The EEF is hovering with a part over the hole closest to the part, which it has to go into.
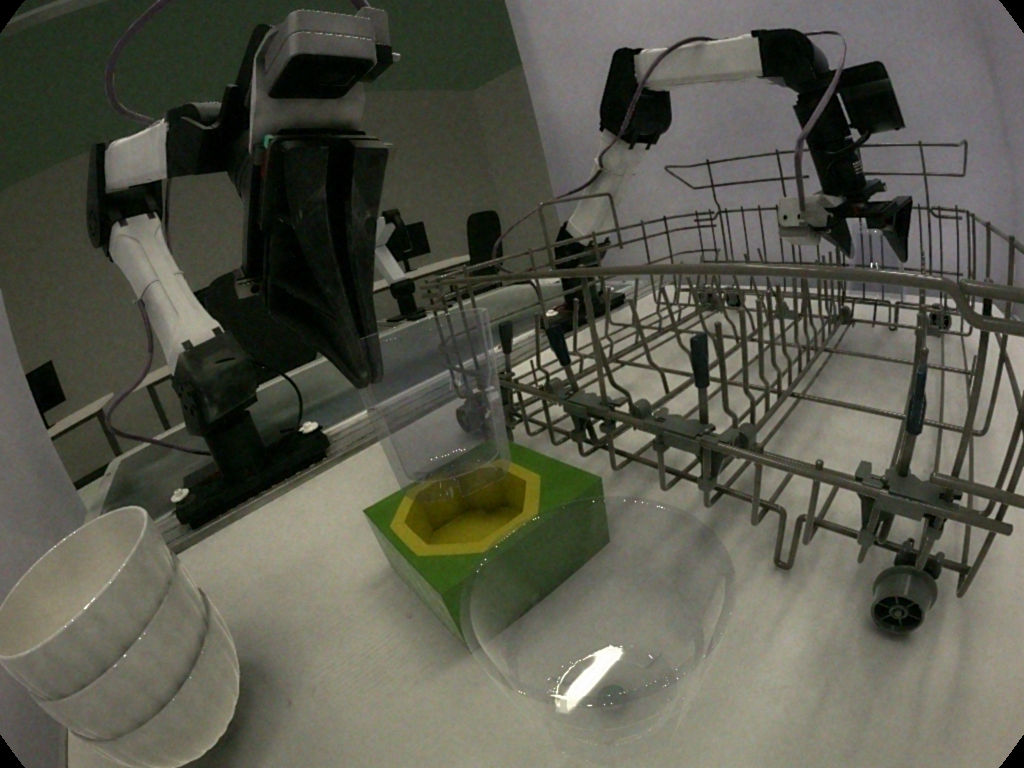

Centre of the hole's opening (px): x=465, y=502
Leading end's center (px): x=458, y=479
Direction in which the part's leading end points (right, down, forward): [0.25, 0.96, 0.11]
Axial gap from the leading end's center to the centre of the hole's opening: 9.1 mm
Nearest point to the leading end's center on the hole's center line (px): x=461, y=489
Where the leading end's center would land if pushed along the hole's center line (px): x=462, y=491
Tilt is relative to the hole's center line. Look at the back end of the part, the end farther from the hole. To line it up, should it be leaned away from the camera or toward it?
Toward it
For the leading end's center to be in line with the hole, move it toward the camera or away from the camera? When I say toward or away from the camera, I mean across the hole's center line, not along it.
Toward
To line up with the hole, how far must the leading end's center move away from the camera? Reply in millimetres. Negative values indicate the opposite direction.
-11.6
